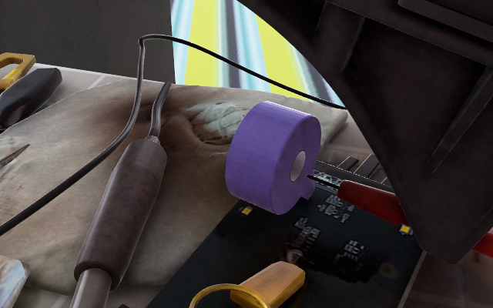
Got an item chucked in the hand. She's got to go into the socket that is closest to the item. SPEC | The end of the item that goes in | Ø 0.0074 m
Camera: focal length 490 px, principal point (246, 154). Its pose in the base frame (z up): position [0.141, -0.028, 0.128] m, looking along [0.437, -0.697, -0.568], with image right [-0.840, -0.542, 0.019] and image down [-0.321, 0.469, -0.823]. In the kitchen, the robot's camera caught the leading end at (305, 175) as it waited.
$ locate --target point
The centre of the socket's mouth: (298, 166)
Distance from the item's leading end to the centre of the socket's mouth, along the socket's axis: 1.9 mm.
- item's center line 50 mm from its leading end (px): (444, 227)
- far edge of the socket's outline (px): (302, 168)
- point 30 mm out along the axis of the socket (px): (378, 196)
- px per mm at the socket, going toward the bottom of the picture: 2.8
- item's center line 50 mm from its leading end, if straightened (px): (445, 228)
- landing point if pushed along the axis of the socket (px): (300, 173)
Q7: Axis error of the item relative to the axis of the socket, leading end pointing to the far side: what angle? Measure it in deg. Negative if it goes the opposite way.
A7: -9
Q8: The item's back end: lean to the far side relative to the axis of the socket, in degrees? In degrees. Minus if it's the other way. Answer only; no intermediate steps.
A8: 9
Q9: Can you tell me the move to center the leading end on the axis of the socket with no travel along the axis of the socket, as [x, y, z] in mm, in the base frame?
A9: [0.0, 2.8, 5.0]
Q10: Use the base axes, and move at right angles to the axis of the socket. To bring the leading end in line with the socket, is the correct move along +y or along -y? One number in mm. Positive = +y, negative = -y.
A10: 3
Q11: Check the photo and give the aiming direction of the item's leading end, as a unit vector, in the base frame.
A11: [0.99, 0.12, 0.10]
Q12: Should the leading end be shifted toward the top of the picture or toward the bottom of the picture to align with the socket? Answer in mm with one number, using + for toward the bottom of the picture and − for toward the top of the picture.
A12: -2
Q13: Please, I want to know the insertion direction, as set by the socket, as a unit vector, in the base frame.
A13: [1.00, 0.00, 0.00]
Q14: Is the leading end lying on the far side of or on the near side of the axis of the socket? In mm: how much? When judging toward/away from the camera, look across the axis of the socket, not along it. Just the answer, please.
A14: far side, 5 mm
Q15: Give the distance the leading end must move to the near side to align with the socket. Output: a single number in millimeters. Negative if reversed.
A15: 5
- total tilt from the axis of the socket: 9°
